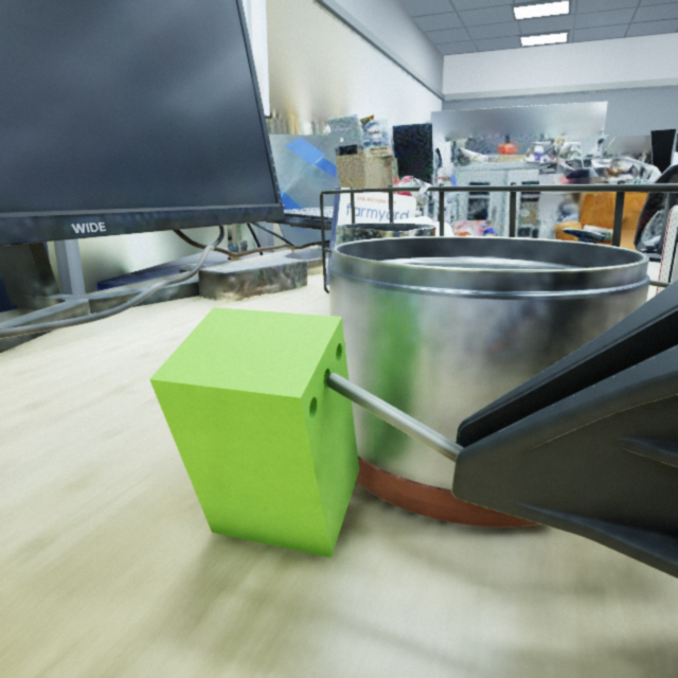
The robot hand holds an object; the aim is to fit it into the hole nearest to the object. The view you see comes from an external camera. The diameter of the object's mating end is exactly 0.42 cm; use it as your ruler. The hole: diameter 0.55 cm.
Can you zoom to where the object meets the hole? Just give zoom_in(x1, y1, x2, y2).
zoom_in(310, 320, 460, 470)
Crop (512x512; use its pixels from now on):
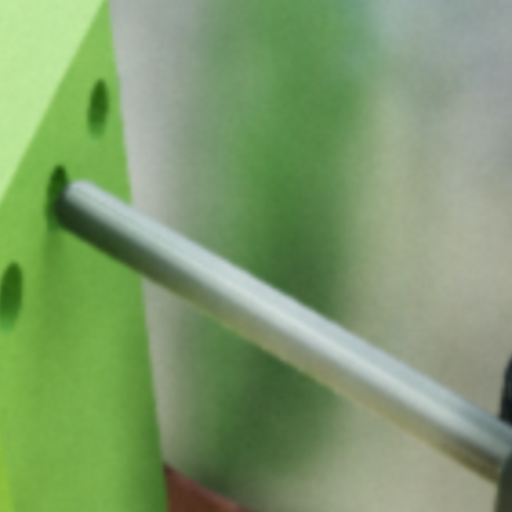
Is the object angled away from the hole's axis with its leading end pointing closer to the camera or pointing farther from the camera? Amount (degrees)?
farther, 5 degrees
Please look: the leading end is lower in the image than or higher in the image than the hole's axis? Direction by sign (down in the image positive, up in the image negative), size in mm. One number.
0
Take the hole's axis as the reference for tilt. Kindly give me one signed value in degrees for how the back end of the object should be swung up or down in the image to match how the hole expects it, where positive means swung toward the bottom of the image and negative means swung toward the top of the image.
-23°
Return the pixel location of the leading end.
[64, 198]
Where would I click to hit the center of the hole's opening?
[56, 199]
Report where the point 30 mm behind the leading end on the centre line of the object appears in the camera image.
[403, 397]
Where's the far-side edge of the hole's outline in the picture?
[67, 200]
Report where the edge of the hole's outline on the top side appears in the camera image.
[60, 163]
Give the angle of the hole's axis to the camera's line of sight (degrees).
72 degrees
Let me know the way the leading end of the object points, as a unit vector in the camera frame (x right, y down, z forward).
[-0.82, -0.45, 0.37]
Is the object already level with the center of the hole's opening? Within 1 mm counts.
yes
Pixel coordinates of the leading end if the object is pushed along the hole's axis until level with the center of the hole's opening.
[55, 197]
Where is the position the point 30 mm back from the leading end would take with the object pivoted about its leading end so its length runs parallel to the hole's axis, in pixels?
[455, 240]
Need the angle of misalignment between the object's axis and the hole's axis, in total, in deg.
23 degrees
